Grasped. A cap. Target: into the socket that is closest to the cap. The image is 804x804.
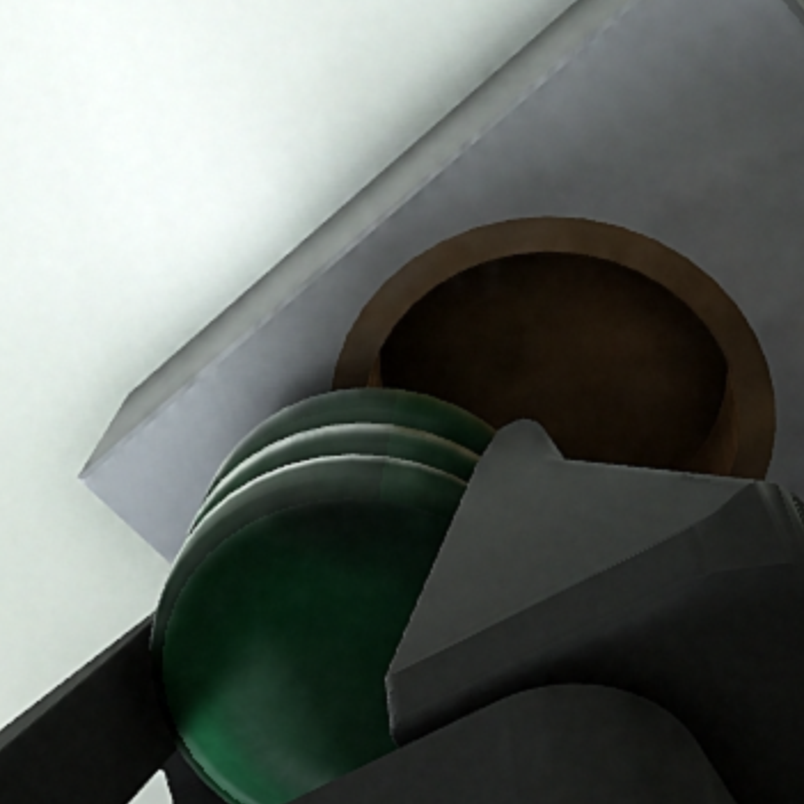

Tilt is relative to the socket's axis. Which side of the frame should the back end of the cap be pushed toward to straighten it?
Left
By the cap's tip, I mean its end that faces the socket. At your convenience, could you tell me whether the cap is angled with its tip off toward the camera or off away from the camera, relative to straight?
Away
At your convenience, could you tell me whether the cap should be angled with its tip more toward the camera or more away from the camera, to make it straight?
Toward
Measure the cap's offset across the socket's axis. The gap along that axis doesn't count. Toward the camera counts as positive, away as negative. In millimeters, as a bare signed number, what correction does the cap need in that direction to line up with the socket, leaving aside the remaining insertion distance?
12
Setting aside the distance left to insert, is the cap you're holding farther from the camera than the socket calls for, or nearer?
Farther
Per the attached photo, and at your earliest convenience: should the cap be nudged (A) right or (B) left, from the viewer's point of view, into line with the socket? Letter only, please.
A
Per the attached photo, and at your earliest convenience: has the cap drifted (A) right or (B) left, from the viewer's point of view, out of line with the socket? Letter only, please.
B
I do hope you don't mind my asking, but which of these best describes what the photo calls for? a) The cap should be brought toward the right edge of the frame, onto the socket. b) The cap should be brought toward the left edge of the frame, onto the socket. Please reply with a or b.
a
